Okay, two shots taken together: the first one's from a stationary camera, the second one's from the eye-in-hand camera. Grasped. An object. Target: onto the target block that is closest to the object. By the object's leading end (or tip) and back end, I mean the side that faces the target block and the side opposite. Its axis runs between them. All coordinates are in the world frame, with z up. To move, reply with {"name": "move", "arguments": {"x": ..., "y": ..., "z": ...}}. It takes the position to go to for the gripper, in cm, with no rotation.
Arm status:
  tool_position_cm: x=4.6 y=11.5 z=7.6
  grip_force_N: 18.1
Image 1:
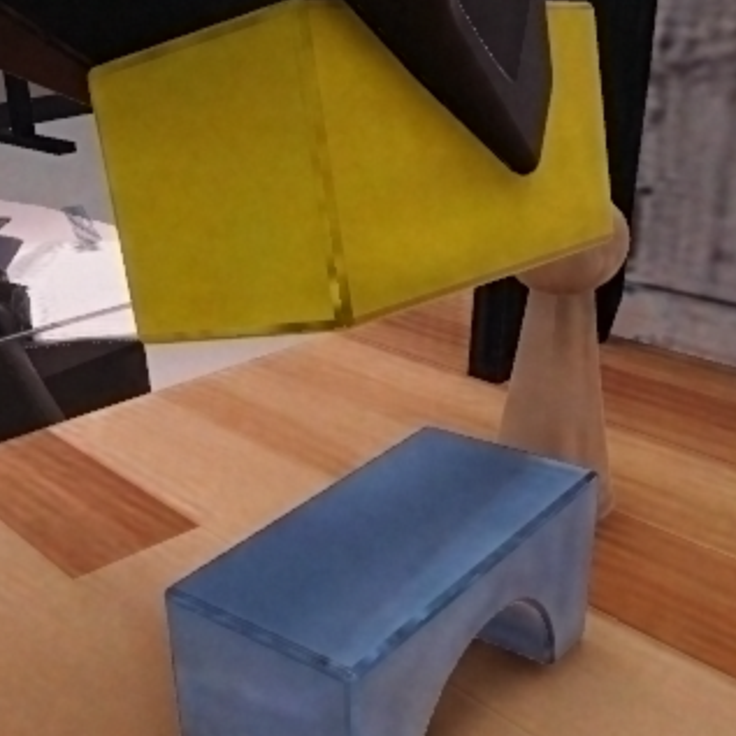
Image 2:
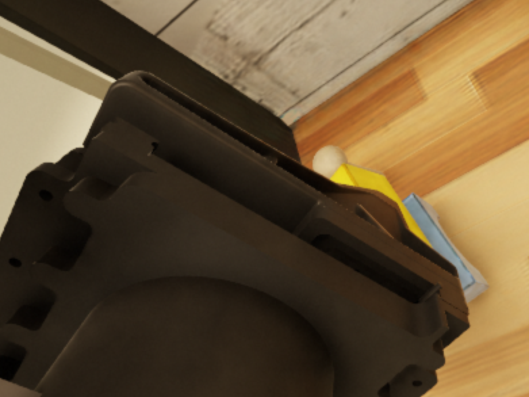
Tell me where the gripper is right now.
x=4.6 y=11.5 z=7.6
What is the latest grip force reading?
18.1 N
